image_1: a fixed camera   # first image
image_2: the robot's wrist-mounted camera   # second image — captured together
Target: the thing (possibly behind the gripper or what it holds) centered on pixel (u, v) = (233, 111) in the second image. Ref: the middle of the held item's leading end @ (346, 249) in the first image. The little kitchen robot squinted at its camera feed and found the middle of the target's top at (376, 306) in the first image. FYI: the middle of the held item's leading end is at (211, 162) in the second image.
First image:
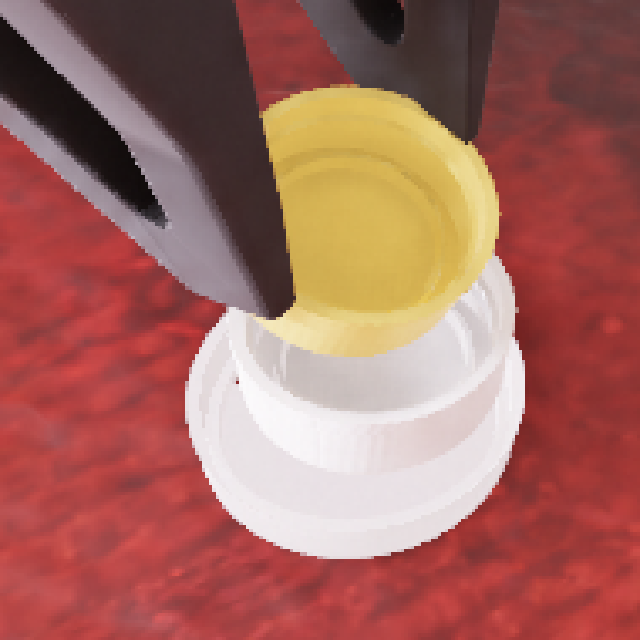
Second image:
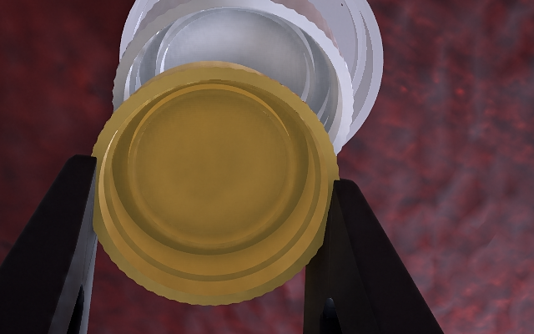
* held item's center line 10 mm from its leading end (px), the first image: (361, 211)
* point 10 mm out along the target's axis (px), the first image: (375, 254)
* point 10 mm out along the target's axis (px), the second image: (231, 149)
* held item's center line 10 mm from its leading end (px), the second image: (214, 185)
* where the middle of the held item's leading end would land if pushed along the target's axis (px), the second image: (213, 147)
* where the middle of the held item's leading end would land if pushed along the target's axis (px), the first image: (347, 270)
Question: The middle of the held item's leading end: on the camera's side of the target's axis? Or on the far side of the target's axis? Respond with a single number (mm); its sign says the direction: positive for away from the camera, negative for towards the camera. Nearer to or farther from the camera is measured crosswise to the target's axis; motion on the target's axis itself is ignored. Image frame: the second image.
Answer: 6.4
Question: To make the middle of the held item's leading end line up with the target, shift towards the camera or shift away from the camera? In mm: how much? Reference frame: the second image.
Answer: towards, 6.4 mm
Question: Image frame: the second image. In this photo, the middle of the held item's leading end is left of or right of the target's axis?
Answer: left
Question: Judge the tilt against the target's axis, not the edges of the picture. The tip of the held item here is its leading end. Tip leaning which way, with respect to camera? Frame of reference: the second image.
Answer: Away from the camera.
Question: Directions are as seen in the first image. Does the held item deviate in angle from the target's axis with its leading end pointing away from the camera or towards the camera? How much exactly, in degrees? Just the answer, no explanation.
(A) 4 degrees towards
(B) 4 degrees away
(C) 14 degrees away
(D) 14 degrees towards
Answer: C
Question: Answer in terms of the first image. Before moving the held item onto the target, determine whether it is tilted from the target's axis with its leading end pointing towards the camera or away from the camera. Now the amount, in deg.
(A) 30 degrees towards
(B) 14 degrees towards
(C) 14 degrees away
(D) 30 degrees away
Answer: C
